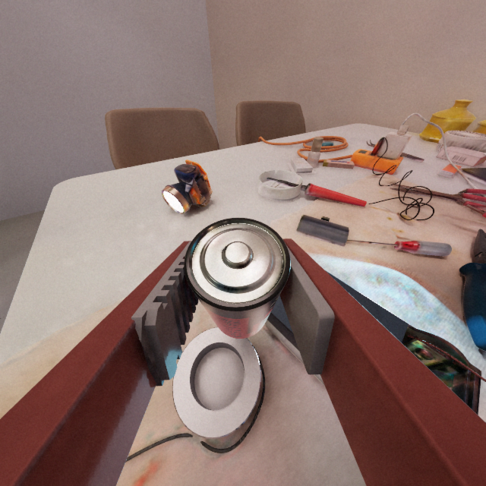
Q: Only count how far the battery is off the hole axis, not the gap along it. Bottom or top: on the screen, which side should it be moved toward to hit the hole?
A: bottom

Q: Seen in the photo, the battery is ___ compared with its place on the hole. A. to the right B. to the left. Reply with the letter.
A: A

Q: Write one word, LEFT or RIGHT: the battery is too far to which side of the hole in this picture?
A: RIGHT

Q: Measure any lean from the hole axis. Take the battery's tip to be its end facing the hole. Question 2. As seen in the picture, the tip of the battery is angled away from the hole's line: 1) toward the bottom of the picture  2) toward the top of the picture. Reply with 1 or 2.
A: 2

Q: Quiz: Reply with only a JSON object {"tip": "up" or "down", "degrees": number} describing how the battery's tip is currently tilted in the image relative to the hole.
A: {"tip": "up", "degrees": 9.5}

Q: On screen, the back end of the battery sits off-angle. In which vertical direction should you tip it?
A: Up
